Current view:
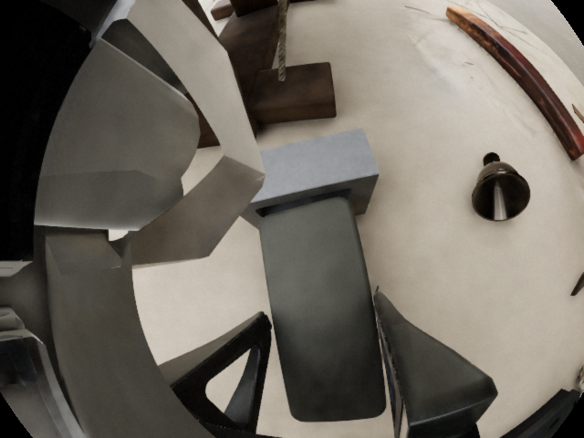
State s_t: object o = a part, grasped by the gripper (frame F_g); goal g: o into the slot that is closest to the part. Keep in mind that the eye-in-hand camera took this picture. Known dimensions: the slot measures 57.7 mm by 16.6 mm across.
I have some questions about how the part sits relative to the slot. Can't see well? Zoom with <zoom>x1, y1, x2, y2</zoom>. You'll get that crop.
<zoom>130, 108, 460, 438</zoom>
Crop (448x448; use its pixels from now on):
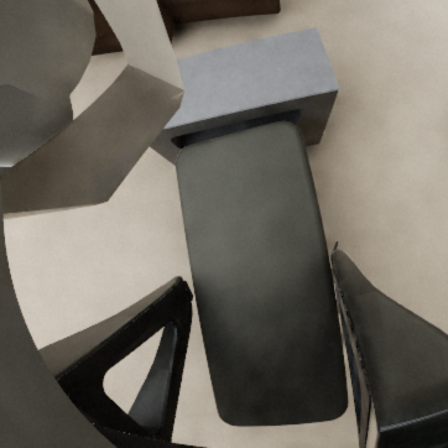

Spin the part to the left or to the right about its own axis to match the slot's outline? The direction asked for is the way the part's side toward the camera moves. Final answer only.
Right

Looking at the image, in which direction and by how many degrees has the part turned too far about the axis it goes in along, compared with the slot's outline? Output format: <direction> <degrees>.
counterclockwise 8.0

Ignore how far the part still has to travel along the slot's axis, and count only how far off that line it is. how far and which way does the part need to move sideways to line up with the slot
1.7 mm right

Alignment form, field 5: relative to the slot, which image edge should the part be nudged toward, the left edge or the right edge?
Right edge

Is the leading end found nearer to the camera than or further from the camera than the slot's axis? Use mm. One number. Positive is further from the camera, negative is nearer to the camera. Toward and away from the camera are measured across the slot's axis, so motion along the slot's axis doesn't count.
-2.0

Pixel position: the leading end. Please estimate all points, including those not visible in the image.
(235, 135)

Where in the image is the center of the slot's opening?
(238, 129)

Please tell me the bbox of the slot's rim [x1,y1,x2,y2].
[171, 109, 304, 148]

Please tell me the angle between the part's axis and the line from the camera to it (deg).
71.1 degrees

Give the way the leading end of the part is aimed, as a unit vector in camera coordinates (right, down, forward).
[-0.16, -0.94, 0.29]

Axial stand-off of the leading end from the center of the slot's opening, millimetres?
3.2 mm

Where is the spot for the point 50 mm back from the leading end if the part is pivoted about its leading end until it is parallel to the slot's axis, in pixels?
(258, 256)

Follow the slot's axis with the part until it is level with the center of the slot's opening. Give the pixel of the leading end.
(234, 128)
